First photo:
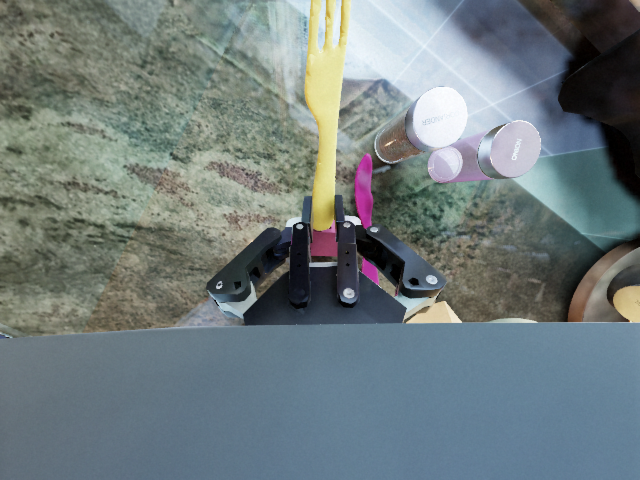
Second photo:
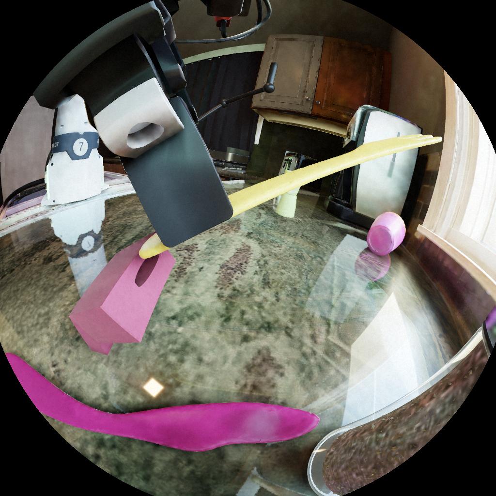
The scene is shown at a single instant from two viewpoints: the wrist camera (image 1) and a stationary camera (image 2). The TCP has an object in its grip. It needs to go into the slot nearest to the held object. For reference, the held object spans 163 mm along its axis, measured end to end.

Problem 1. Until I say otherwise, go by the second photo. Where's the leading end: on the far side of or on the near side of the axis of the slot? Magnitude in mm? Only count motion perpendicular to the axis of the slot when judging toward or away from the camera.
Near side, 2 mm
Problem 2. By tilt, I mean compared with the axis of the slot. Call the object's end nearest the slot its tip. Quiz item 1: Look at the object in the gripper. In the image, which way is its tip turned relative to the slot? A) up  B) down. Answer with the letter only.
B
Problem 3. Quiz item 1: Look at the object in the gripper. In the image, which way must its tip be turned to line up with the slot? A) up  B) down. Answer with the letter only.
A
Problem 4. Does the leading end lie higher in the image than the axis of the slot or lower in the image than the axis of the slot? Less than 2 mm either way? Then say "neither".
Higher
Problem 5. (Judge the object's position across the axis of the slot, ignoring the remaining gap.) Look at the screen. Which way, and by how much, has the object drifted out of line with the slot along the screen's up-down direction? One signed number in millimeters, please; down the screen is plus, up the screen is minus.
-7 mm
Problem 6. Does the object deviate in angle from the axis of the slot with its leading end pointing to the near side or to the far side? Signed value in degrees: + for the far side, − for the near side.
-7
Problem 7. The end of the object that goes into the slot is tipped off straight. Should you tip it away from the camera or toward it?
away
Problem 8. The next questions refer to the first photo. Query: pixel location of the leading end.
(321, 230)
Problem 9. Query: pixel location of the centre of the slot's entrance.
(320, 227)
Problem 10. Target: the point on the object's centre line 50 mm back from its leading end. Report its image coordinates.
(322, 184)
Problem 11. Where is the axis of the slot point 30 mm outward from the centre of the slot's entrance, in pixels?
(325, 202)
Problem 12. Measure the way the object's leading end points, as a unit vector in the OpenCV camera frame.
[-0.02, 0.71, 0.71]
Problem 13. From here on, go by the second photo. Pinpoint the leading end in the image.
(142, 250)
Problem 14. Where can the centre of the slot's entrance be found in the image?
(148, 266)
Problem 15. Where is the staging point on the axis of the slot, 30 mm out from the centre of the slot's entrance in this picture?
(206, 242)
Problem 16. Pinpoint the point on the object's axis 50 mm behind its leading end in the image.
(255, 193)
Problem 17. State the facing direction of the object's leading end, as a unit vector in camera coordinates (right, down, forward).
[-0.91, 0.40, 0.08]
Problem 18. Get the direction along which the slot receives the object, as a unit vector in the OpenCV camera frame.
[-0.93, 0.33, 0.19]
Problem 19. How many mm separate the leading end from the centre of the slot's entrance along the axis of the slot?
3 mm
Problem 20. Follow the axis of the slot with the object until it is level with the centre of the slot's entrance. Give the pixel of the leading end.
(138, 252)
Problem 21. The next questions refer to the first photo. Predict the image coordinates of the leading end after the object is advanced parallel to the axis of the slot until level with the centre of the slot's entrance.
(320, 232)
